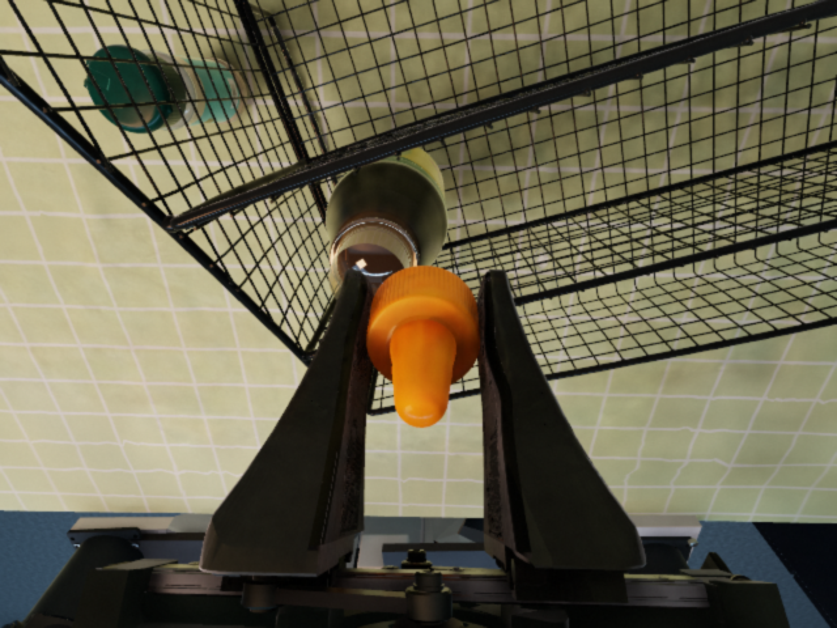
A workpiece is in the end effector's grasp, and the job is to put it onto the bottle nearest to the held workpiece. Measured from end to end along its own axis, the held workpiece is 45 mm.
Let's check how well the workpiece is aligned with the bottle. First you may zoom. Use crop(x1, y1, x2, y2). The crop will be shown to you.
crop(260, 110, 560, 410)
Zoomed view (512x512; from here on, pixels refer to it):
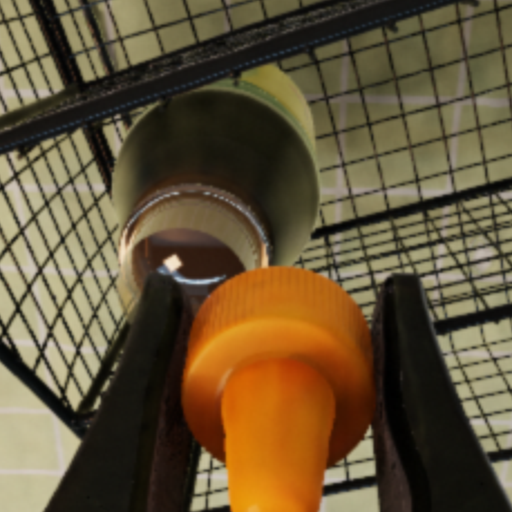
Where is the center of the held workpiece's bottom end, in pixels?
(280, 348)
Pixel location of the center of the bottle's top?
(193, 266)
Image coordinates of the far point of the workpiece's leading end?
(264, 422)
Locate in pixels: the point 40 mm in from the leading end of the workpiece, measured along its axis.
(275, 499)
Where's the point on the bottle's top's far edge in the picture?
(184, 323)
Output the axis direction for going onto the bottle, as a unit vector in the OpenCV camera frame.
[0.03, -0.46, 0.89]
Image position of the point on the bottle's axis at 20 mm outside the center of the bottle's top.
(179, 306)
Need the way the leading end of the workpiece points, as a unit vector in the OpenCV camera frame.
[0.03, -0.48, 0.88]
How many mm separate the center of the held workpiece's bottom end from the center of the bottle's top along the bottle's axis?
27 mm
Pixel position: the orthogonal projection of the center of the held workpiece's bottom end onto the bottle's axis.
(174, 321)
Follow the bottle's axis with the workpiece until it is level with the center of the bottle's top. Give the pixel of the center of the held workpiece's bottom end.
(282, 289)
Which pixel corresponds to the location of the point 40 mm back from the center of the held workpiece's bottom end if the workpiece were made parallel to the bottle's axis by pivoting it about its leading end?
(275, 494)
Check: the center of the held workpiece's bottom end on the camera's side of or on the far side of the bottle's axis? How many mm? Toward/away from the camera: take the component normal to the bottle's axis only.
Far side, 2 mm
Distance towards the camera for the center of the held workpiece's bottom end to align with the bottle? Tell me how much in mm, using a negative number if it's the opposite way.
2
